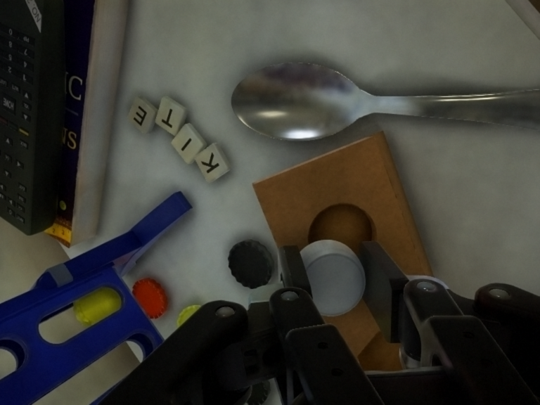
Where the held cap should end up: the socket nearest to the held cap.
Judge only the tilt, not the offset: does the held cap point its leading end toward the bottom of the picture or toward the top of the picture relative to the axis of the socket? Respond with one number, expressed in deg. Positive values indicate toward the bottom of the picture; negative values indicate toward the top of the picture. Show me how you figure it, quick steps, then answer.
Leading end at x=325, y=273
10 mm back along its center line: x=330, y=282
If it were straight, that would be at x=330, y=280
The difference has a component of 1.4 px toward the bottom of the picture
At about 2.58 px/mm, that's 1.4 / 2.58 = 0.5 mm
Its tail end leans asin(0.5 / 10) = 3° that way, so its leading end points toward the top of the picture
Answer: -3

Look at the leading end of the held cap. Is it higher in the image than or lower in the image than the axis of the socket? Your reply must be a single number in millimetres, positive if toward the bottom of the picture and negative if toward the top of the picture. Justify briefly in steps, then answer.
Leading end at x=325, y=273, socket at x=342, y=237
Gap along the axis ≈ 15.6 mm
Pushed straight in, it lands at x=319, y=264
Its miss has a component of 26.1 px toward the bottom of the picture
Scale that way ≈ 2.26 px/mm
Offset = 26.1 / 2.26 = 11.5 mm
Answer: +11.5

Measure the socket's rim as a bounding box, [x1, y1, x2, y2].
[308, 203, 377, 271]

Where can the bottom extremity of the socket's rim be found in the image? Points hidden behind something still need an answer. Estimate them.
x=342, y=271

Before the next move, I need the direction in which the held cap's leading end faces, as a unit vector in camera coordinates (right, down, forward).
[-0.07, -0.16, 0.98]
